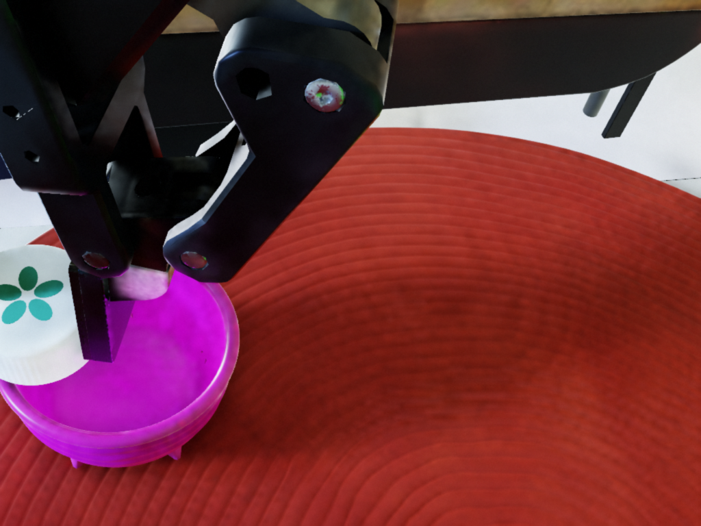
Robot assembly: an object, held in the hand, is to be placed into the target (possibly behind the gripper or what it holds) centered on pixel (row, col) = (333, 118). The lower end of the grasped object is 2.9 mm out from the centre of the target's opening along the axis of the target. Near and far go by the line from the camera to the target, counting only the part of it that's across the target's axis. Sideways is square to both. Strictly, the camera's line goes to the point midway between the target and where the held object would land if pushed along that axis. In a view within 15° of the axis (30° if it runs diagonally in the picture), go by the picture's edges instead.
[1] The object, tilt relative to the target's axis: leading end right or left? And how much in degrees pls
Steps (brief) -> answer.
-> Leading end at x=40, y=330
10 mm back along its center line: x=32, y=309
If it were straight, that would be at x=34, y=306
The difference has a component of 2.0 px left
At about 4.66 px/mm, that's 2.0 / 4.66 = 0.4 mm
Its top leans asin(0.4 / 10) = 2° that way, so its leading end points right
So: 2 degrees right

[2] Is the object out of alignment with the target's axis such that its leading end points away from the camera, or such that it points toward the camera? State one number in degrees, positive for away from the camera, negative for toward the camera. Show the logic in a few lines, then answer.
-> If it were straight, the object would be seen about 35° from end-on
It's seen about 31° from end-on
Its top leans 35 - 31 = 4° toward the camera, so its leading end points away from the camera
So: 4

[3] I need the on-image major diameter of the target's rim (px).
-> 225

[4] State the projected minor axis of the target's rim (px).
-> 180

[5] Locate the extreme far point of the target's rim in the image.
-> x=99, y=251

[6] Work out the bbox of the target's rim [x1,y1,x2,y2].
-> [3, 249, 226, 430]

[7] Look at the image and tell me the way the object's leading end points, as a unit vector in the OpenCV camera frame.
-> [-0.13, 0.55, 0.83]

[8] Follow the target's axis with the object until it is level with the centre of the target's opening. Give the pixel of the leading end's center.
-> x=42, y=337
